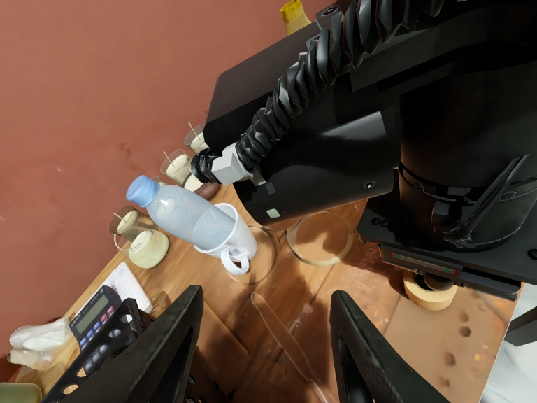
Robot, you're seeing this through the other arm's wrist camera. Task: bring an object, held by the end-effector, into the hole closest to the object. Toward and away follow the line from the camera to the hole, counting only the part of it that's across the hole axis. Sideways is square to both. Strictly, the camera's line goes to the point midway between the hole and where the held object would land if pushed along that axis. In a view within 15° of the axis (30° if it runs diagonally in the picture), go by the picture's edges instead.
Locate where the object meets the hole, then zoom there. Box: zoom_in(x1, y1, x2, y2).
zoom_in(390, 230, 490, 330)
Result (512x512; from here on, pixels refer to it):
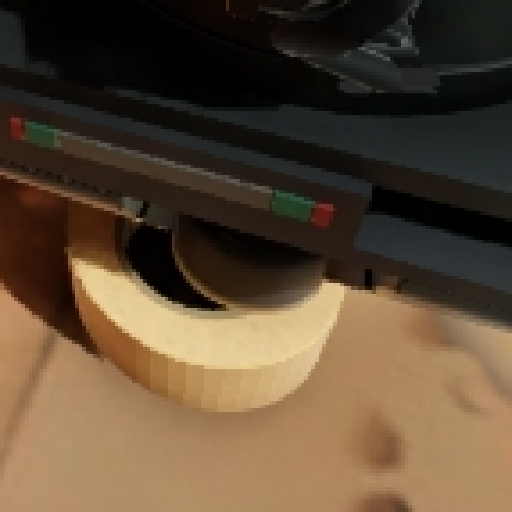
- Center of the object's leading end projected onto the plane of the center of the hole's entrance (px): [245, 259]
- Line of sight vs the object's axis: 25.0°
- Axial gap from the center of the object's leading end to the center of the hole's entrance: 2.7 mm
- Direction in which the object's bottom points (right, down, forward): [0.40, 0.65, 0.65]
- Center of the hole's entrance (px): [197, 246]
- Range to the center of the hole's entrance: 27.6 cm
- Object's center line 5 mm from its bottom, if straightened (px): [247, 247]
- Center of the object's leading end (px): [246, 255]
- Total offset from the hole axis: 7.2 mm
